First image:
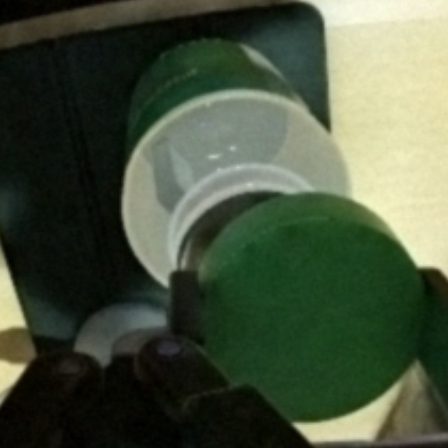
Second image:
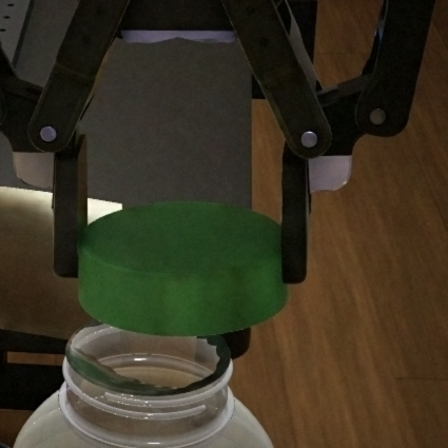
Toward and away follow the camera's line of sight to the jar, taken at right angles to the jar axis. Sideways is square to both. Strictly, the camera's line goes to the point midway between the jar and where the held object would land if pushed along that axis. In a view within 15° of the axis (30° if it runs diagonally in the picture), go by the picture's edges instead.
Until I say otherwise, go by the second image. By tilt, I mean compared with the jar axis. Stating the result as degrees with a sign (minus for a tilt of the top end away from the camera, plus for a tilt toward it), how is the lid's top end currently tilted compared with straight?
-7°
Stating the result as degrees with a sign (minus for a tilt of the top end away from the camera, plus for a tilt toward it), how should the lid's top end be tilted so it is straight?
+7°
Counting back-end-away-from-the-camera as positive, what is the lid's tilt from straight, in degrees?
7 degrees
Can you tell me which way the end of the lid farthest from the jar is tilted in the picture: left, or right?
Left
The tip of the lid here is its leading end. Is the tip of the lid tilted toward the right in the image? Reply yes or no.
yes
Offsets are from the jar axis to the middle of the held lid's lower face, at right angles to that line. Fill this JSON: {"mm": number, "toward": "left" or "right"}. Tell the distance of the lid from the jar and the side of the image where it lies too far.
{"mm": 9.8, "toward": "right"}
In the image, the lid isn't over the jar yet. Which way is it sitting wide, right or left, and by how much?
Right, 9.8 mm
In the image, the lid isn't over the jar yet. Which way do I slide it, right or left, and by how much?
Left, 9.8 mm
